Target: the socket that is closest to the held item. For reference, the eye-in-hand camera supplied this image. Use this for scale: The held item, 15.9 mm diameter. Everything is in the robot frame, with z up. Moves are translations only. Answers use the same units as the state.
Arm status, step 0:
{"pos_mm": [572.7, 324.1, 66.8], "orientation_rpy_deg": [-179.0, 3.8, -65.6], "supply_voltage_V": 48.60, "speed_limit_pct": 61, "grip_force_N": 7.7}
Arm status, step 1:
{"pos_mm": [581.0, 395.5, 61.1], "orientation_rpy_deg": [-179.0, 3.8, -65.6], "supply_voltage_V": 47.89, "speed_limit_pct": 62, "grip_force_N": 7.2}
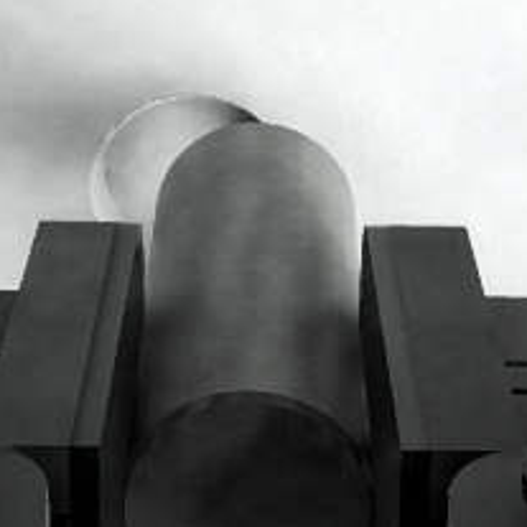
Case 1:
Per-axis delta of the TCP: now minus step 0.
[8.3, 71.4, -5.7]

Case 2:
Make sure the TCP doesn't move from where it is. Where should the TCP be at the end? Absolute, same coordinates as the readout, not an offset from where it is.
[581.0, 395.5, 61.1]
